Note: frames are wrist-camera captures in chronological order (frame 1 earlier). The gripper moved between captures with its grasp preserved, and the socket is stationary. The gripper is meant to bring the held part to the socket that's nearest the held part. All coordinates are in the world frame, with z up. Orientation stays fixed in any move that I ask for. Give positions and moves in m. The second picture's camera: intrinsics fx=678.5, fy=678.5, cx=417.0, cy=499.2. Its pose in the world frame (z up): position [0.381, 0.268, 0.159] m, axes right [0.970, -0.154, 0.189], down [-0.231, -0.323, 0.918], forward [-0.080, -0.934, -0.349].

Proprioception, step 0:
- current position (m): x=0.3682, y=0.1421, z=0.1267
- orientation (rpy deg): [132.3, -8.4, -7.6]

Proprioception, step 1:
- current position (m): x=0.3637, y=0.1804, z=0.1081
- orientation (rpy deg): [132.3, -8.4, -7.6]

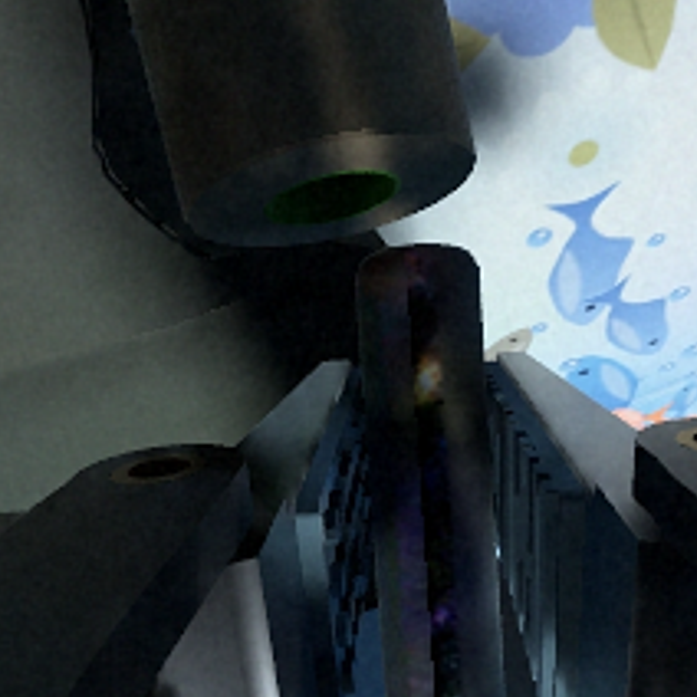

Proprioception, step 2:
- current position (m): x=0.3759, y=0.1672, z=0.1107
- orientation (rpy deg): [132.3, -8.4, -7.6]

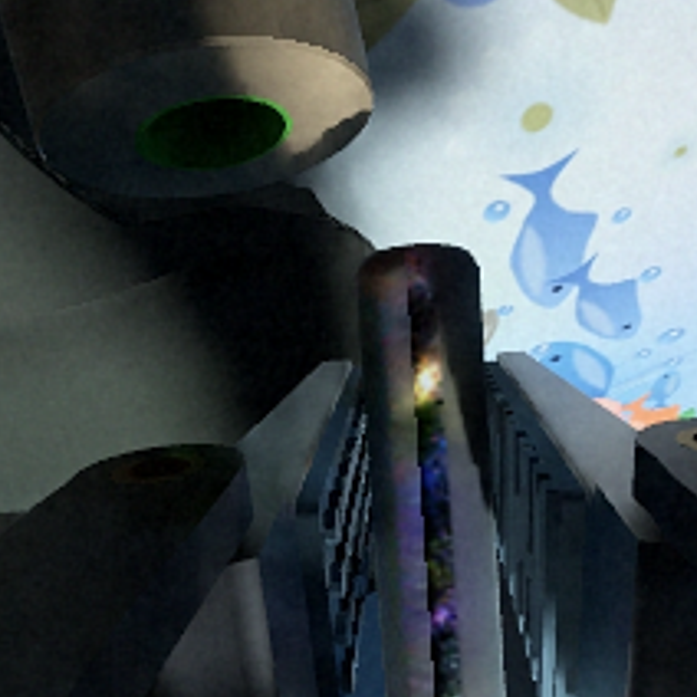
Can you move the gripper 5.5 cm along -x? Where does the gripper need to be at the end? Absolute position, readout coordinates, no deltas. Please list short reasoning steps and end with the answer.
Now at x=0.3759, y=0.1672, z=0.1107
Move by x=-0.0550, y=0.0000, z=0.0000
x: 0.3759 - 0.0550 = 0.3209
y: 0.1672 + 0.0000 = 0.1672
z: 0.1107 + 0.0000 = 0.1107
So: x=0.3209, y=0.1672, z=0.1107
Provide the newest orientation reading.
[132.3, -8.4, -7.6]
